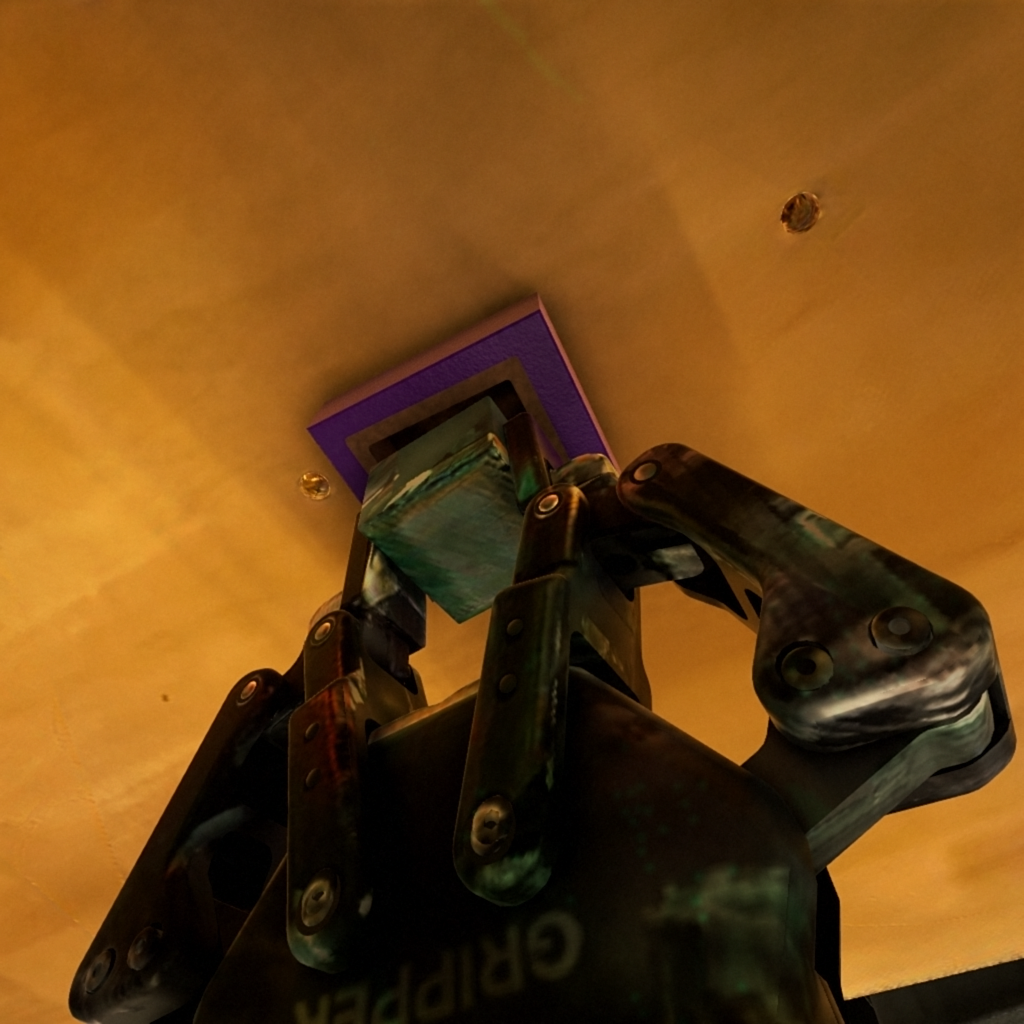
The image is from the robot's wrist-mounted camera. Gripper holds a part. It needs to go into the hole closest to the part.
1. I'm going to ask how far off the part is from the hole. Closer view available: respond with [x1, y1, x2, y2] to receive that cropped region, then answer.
[230, 160, 670, 600]
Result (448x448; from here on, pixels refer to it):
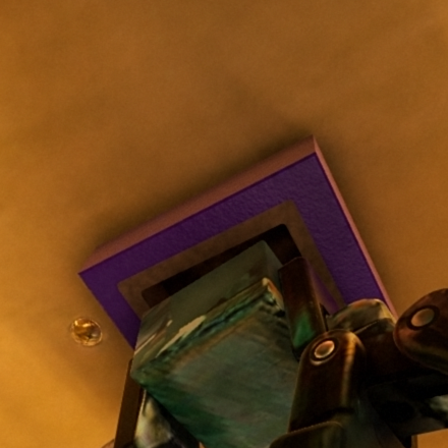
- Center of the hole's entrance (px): (251, 327)
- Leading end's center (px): (245, 329)
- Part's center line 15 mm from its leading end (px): (247, 362)
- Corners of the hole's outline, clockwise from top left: (139, 292), (283, 221), (357, 361), (224, 417)
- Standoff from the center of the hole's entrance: 5.1 mm
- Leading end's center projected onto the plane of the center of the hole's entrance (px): (246, 320)

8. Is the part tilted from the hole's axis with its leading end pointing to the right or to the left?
Left

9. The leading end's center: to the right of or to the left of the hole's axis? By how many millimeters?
Left, 1.6 mm

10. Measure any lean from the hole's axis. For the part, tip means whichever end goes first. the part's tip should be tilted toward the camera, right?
no

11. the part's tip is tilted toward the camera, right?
yes

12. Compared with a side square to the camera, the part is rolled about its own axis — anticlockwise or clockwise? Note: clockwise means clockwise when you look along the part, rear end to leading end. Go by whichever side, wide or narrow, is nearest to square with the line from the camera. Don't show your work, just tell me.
Anticlockwise

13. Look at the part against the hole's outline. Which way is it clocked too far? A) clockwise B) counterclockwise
B

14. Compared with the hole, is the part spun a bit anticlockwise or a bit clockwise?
anticlockwise

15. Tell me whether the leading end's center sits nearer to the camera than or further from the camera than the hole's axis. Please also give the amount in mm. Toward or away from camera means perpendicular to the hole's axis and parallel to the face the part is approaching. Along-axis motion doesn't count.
Nearer, 2.0 mm

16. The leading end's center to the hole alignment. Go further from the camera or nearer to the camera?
Further
